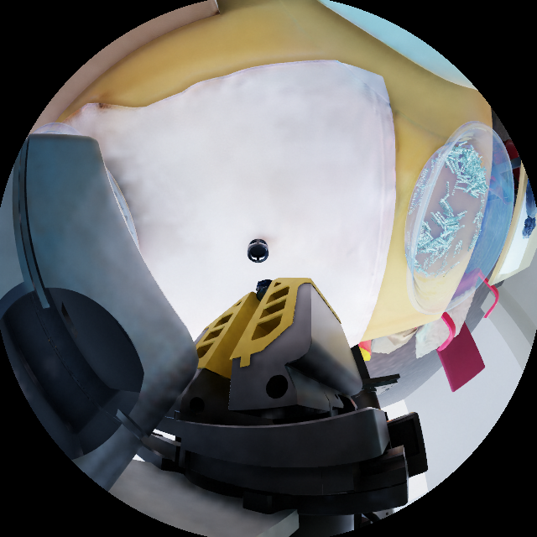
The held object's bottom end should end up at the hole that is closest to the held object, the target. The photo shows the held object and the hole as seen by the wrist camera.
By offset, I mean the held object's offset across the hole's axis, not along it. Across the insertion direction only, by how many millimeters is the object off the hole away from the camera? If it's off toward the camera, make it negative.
+3.5 mm

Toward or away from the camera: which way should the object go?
Toward the camera

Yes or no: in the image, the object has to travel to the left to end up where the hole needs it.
Yes

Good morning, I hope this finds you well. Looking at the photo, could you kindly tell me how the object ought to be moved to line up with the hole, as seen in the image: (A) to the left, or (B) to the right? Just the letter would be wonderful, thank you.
A
